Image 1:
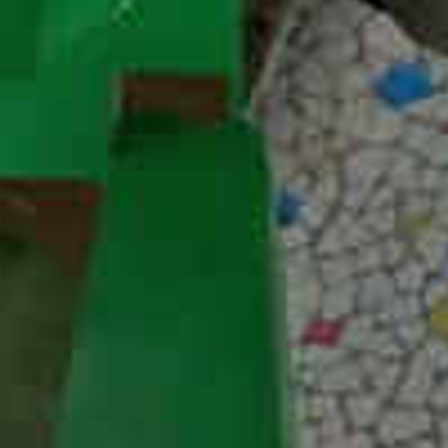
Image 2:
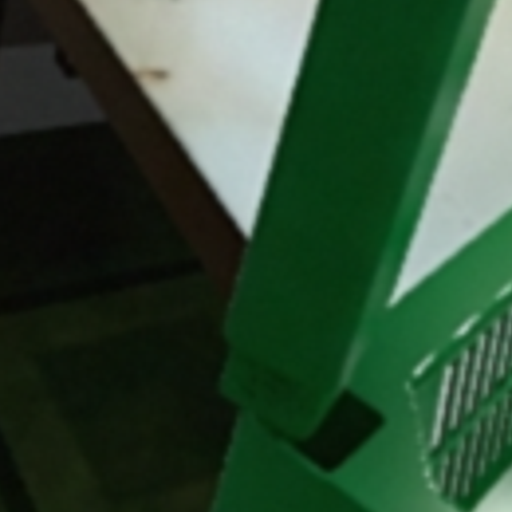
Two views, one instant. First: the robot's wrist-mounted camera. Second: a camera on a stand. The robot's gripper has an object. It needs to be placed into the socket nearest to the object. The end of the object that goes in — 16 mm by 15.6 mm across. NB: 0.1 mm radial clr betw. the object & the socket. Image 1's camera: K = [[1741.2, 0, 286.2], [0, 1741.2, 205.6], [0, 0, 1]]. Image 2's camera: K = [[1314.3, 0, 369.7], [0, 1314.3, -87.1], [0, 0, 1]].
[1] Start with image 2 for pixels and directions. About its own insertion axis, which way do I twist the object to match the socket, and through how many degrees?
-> Clockwise, through 11 degrees.
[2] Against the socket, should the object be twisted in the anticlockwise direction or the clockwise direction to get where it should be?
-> clockwise
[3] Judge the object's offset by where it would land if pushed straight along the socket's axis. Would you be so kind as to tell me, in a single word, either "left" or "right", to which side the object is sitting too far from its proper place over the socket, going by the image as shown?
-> left
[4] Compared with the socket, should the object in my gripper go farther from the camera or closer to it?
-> It should go farther from the camera.
